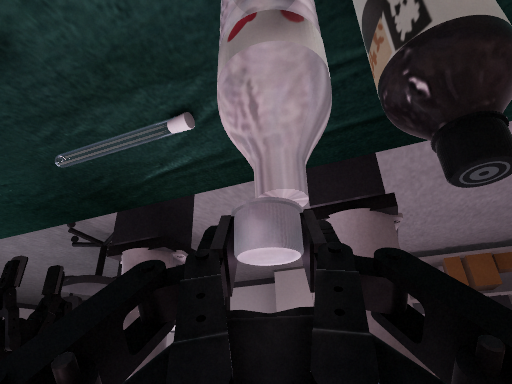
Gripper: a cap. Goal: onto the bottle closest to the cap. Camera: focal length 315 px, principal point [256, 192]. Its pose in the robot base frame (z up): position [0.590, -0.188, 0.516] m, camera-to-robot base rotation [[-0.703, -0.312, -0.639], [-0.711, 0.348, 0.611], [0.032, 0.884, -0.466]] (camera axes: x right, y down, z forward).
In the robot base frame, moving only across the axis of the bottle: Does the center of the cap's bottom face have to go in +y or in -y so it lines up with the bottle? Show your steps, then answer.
Move right ≈ 7.8 mm, along [-0.64, -0.76, 0.00]
Move away from the camera ≈ 0.2 mm, along [-0.76, 0.64, 0.00]
y: 7.8 × -0.76 + 0.2 × 0.64 = -5.8 mm
Final answer: -y
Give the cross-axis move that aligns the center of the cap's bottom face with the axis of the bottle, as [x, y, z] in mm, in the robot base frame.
[-5.2, -5.8, 0.0]
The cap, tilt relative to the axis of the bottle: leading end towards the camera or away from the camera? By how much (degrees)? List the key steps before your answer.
If it were straight, the cap would be seen about 66° from end-on
It's seen about 66° from end-on
Its back end leans 66 - 66 = 0°
Final answer: 0°
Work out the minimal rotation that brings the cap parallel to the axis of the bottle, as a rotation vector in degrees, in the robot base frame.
[0, 0, 0]
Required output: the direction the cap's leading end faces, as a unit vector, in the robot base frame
[0.00, 0.00, -1.00]
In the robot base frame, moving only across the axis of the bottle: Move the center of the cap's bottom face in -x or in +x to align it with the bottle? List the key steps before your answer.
Move right ≈ 7.8 mm, along [-0.64, -0.76, 0.00]
Move away from the camera ≈ 0.2 mm, along [-0.76, 0.64, 0.00]
x: 7.8 × -0.64 + 0.2 × -0.76 = -5.1 mm
Final answer: -x
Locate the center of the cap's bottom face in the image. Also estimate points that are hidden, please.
[266, 212]
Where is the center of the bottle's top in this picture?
[282, 201]
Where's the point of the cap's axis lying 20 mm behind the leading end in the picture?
[268, 253]
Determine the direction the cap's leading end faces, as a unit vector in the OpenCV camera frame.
[-0.03, -0.88, 0.46]
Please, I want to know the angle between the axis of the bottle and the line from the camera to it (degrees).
64°
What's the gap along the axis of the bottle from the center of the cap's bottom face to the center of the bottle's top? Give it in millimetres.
5.5 mm
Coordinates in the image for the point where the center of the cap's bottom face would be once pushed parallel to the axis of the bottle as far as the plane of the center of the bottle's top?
[266, 202]
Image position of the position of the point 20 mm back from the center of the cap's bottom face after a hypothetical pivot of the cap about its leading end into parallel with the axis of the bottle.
[268, 252]
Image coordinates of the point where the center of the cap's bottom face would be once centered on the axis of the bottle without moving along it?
[282, 212]
